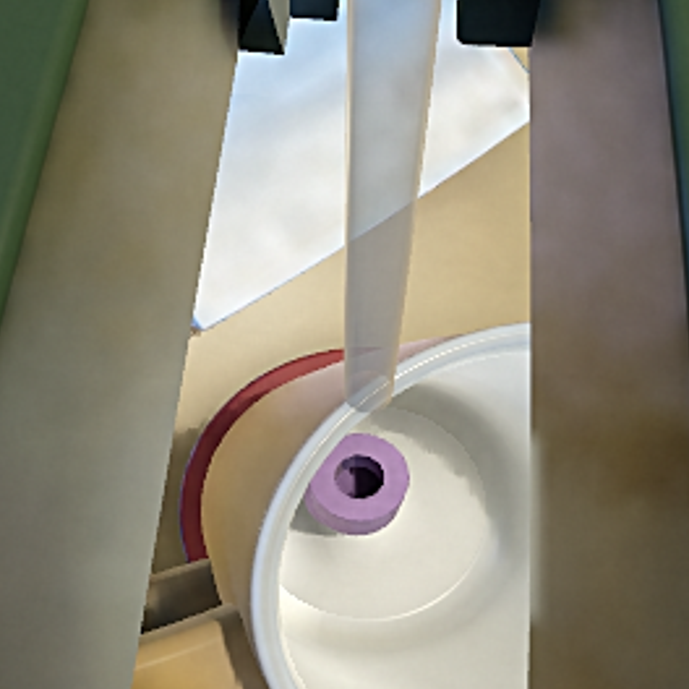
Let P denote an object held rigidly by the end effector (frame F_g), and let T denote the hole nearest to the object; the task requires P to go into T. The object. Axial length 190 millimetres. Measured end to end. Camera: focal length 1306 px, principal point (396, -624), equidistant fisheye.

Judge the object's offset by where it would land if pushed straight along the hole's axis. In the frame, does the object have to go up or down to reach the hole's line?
It has to go down in the frame.
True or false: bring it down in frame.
True
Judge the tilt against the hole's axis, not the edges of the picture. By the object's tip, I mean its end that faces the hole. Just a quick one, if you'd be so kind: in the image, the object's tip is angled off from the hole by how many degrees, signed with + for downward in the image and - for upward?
+4°
